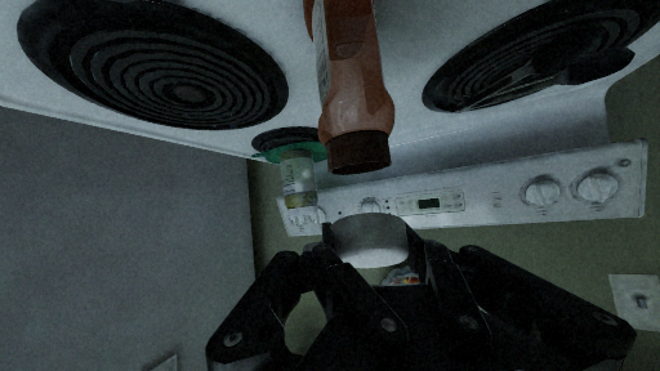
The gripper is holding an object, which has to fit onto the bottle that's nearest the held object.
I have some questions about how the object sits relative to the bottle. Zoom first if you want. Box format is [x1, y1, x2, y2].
[280, 110, 460, 290]
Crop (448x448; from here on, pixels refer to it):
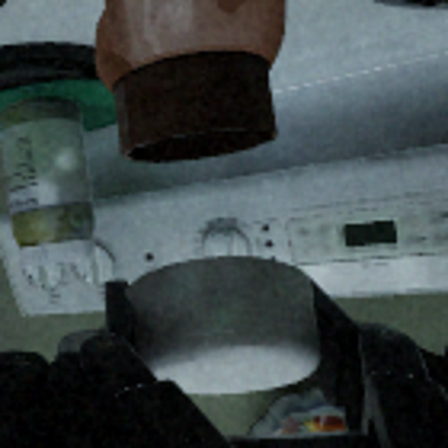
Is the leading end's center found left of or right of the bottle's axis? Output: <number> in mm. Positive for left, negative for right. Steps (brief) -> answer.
Leading end at (215, 293), bottle at (199, 148)
Gap along the axis ≈ 44.0 mm
Pushed straight on, it lands at (197, 148)
Its miss has a component of 1.8 px left
Scale that way ≈ 3.31 px/mm
Offset = 1.8 / 3.31 = 0.5 mm
Answer: 0.5
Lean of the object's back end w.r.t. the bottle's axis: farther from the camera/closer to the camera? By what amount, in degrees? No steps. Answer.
closer, 26°
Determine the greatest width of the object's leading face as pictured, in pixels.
187 px
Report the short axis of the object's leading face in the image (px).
66 px
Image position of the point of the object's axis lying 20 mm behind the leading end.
(223, 362)
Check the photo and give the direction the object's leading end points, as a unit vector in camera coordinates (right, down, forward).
[-0.02, -0.84, 0.53]
